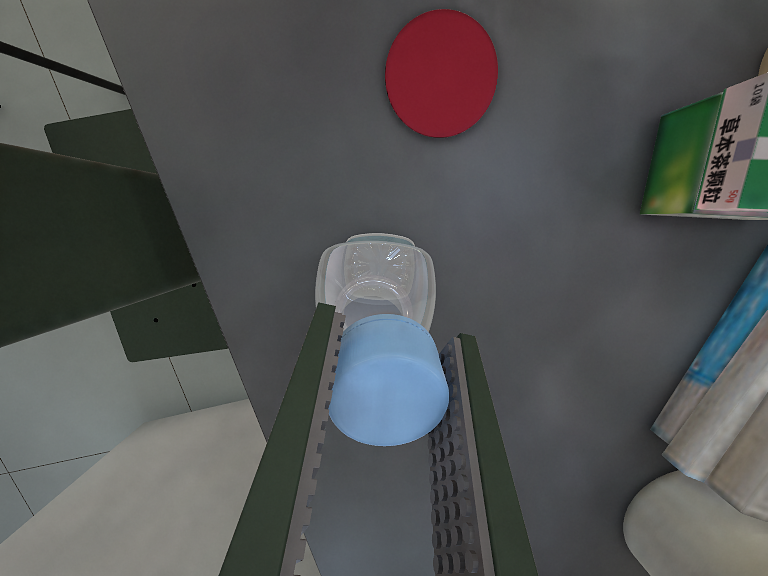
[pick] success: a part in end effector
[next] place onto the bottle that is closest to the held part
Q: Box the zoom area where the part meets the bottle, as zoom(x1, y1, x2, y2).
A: zoom(300, 270, 500, 470)
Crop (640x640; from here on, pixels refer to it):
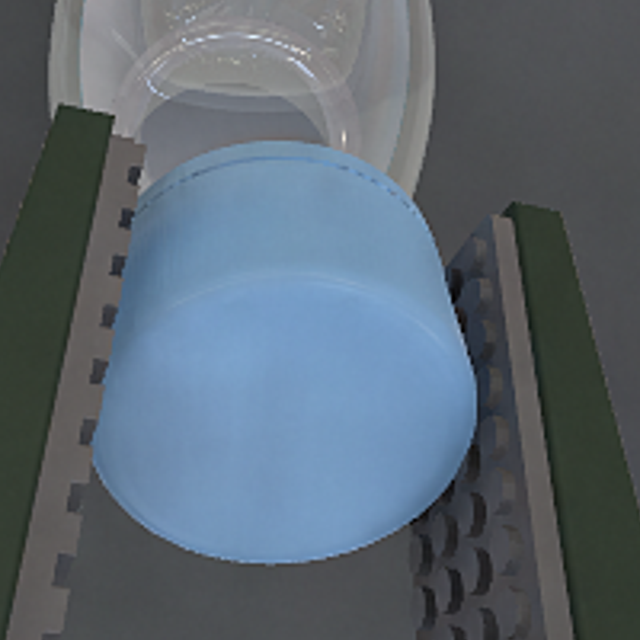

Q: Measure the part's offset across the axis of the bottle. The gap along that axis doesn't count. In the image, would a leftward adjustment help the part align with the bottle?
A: Yes

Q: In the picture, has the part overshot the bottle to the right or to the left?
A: It has overshot to the right.

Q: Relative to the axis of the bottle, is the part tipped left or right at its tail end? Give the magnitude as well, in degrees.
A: Right, 4°

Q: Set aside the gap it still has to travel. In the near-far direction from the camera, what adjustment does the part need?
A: Move it nearer the camera.

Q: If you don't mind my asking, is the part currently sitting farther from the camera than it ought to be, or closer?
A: farther

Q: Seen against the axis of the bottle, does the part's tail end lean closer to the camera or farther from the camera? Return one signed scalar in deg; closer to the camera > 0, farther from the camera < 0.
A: -13

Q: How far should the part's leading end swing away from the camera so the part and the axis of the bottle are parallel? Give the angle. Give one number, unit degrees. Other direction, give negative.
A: 13

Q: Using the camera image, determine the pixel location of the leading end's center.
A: [271, 282]

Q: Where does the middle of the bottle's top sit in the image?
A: [233, 143]

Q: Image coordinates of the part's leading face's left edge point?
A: [103, 278]

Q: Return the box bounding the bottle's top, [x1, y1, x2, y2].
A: [109, 20, 358, 259]

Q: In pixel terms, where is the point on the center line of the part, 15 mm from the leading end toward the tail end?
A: [280, 400]

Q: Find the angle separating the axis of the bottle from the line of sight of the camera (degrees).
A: 18°

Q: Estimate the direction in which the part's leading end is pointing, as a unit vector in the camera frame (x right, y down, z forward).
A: [-0.05, -0.43, 0.90]

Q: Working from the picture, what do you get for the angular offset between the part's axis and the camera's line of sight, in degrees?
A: 38°

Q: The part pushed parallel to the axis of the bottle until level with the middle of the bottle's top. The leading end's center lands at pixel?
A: [272, 156]

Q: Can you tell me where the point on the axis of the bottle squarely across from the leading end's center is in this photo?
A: [217, 264]

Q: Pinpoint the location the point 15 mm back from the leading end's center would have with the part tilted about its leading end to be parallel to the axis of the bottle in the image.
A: [270, 364]
